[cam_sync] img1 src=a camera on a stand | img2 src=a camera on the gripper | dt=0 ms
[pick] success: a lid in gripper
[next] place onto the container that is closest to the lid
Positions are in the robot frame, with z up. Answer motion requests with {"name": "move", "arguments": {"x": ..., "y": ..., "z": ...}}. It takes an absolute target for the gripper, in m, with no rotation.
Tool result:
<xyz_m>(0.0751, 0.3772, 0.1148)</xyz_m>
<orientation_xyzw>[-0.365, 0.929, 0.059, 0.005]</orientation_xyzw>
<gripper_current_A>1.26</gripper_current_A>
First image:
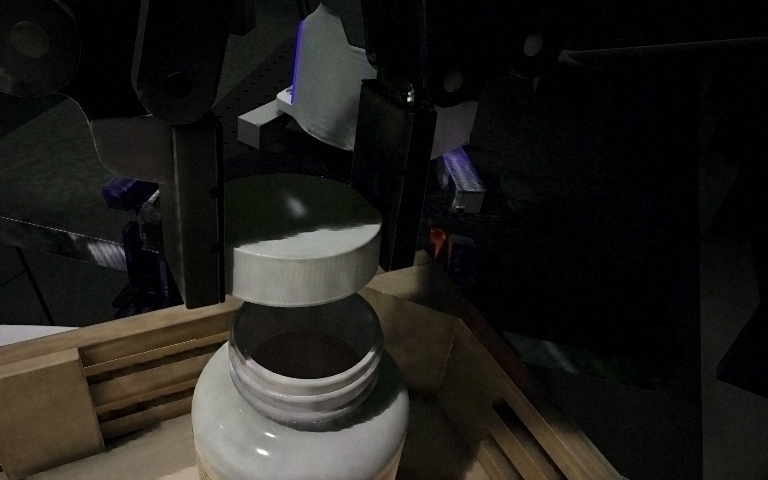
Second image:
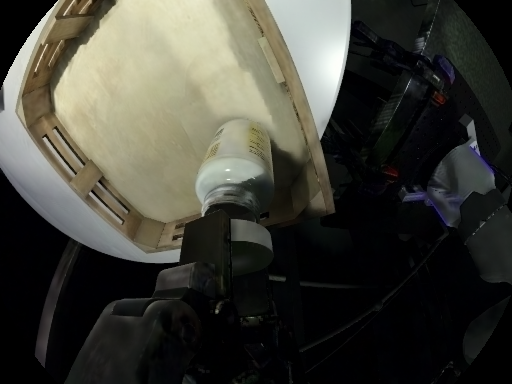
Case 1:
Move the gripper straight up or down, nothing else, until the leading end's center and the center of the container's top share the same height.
{"name": "move", "arguments": {"x": 0.0751, "y": 0.3772, "z": 0.0972}}
